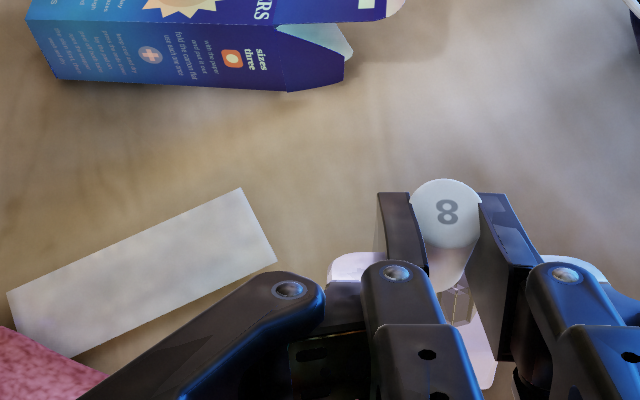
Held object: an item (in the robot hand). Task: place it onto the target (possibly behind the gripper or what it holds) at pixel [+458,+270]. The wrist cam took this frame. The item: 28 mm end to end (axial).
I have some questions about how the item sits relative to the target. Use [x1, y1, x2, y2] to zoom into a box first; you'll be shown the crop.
[350, 150, 560, 360]
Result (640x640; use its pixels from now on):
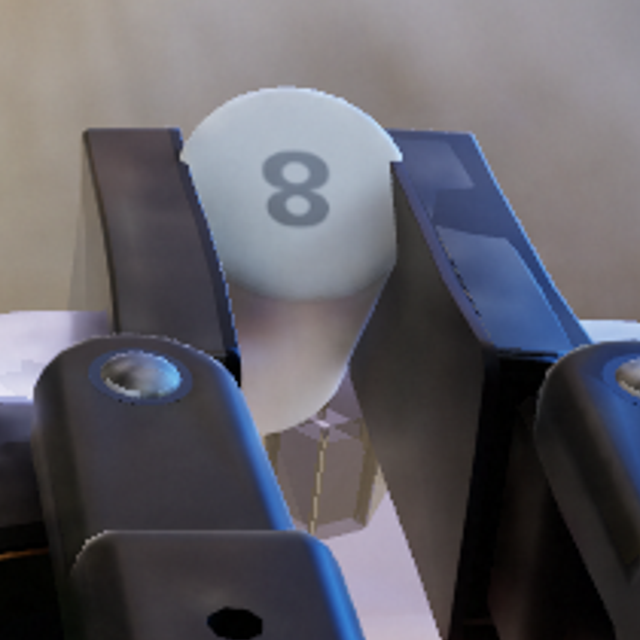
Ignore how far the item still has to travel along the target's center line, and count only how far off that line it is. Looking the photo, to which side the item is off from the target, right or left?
Left
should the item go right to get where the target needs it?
yes
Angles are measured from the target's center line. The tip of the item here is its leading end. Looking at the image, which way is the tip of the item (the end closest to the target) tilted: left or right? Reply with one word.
left
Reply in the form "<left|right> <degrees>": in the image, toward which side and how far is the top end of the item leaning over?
right 7
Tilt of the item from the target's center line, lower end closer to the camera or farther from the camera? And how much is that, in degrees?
2° farther
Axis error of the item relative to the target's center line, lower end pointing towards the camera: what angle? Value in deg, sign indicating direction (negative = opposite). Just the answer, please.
-2
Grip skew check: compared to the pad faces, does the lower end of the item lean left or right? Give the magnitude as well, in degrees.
0°
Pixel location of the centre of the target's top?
(330, 368)
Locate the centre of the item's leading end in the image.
(241, 333)
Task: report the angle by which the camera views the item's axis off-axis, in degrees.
24
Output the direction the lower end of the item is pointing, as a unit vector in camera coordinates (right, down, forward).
[-0.01, 0.45, 0.89]
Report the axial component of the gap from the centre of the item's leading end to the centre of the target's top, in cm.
0.65
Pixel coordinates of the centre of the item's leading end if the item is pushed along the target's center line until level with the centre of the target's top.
(240, 365)
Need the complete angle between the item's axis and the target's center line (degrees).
8
